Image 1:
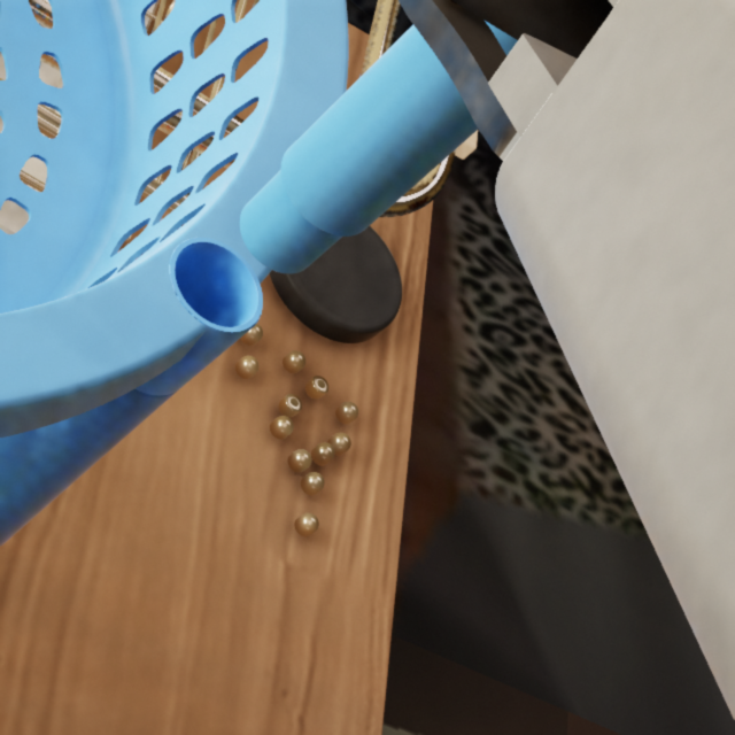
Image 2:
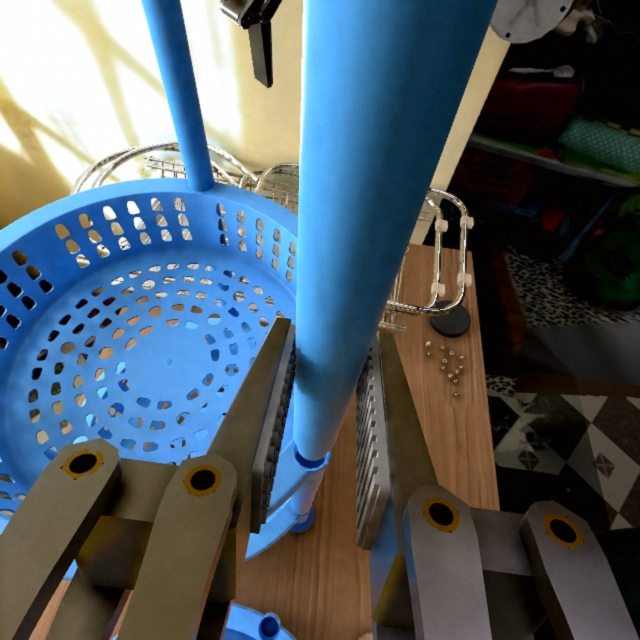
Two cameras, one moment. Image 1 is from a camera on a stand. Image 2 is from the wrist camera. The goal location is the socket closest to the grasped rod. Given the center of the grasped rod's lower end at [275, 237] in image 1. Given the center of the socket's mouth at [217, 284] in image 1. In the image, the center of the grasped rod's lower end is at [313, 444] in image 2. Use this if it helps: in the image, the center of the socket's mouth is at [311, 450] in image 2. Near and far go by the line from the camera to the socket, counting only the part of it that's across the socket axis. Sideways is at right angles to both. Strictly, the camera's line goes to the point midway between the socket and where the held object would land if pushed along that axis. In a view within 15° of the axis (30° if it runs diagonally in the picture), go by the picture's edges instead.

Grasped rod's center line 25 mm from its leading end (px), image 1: [346, 170]
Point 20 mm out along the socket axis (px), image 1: [269, 235]
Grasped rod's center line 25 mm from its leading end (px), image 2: [315, 430]
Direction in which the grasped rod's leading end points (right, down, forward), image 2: [-0.06, 0.53, 0.85]
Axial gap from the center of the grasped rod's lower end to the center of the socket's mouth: 22 mm
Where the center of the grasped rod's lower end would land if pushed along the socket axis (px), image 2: [311, 454]
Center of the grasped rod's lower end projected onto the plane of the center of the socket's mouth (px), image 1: [216, 292]

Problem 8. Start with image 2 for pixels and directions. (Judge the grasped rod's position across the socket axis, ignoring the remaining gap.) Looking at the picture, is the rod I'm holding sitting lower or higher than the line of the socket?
lower
